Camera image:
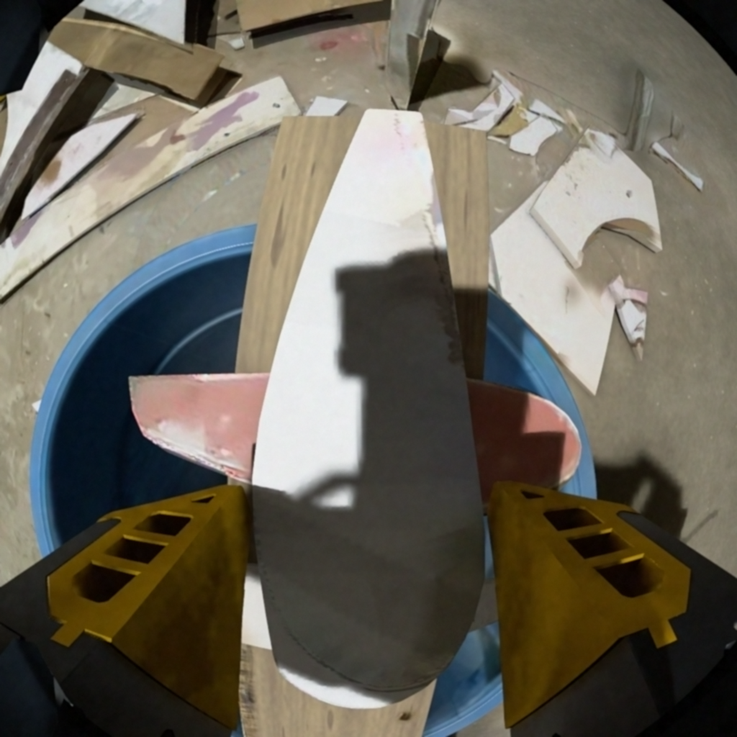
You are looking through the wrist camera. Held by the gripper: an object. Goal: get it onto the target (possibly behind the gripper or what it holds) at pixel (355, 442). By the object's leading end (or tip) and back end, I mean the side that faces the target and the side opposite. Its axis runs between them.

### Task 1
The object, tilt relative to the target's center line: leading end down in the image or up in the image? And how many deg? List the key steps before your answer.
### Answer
Leading end at [375, 488]
10 mm back along its center line: [375, 505]
If it were straight, that would be at [377, 499]
The difference has a component of 6.3 px down in the image
At about 4.02 px/mm, that's 6.3 / 4.02 = 1.6 mm
Its back end leans asin(1.6 / 10) = 9° that way, so its leading end points up in the image
Answer: 9° up
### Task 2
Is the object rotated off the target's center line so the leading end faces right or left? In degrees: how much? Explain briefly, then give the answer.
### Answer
Leading end at [375, 488]
10 mm back along its center line: [375, 505]
If it were straight, that would be at [377, 499]
The difference has a component of 2.4 px left
At about 4.29 px/mm, that's 2.4 / 4.29 = 0.6 mm
Its back end leans asin(0.6 / 10) = 3° that way, so its leading end points right
Answer: 3° right
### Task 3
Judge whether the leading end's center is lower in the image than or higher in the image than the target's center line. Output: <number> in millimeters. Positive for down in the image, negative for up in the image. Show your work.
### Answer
Leading end at [375, 488], target at [355, 442]
Gap along the axis ≈ 46.3 mm
Pushed straight on, it lands at [367, 456]
Its miss has a component of 14.6 px down in the image
Scale that way ≈ 2.59 px/mm
Offset = 14.6 / 2.59 = 5.6 mm
Answer: +5.6
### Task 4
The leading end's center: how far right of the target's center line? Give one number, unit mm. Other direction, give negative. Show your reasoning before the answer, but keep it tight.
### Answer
Leading end at [375, 488], target at [355, 442]
Gap along the axis ≈ 46.3 mm
Pushed straight on, it lands at [367, 456]
Its miss has a component of 11.8 px right
Scale that way ≈ 2.64 px/mm
Offset = 11.8 / 2.64 = 4.5 mm
Answer: +4.5
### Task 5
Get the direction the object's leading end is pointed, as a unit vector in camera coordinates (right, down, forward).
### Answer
[0.01, -0.10, 0.99]
